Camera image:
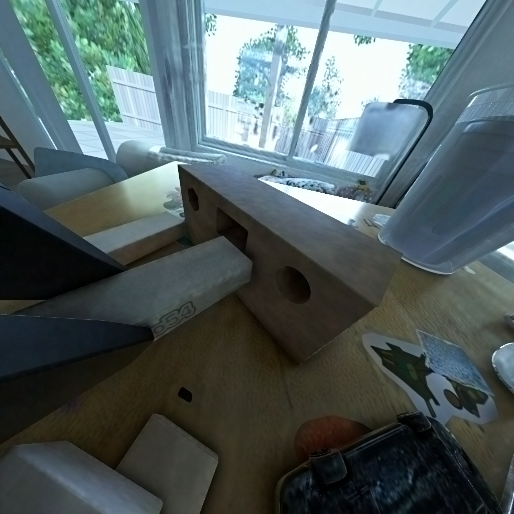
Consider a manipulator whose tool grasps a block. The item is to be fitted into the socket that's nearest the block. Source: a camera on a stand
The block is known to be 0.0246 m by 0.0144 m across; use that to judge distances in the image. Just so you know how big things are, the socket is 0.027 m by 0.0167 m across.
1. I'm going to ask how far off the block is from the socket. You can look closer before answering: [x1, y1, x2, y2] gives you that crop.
[60, 130, 340, 410]
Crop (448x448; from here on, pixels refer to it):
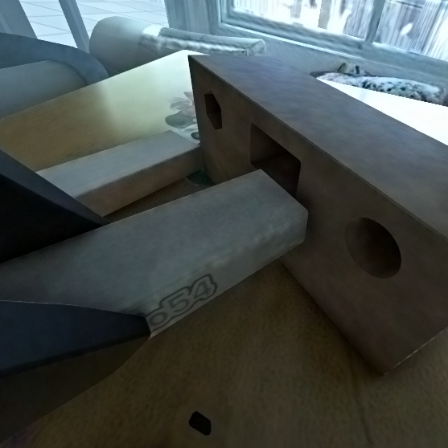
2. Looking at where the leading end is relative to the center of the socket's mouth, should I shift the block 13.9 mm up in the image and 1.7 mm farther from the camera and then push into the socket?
No. Tilt the block's tail end 3° up in the image, pivoting on its leading end. Then make that move, and push it straight in.
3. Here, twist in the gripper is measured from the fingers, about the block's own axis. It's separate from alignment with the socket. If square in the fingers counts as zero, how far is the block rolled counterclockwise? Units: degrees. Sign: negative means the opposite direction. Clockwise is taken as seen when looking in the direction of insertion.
0
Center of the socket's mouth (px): (272, 162)
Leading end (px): (281, 204)
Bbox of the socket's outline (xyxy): [250, 121, 301, 205]
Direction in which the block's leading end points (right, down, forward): [0.73, -0.39, 0.56]
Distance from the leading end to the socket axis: 14.0 mm
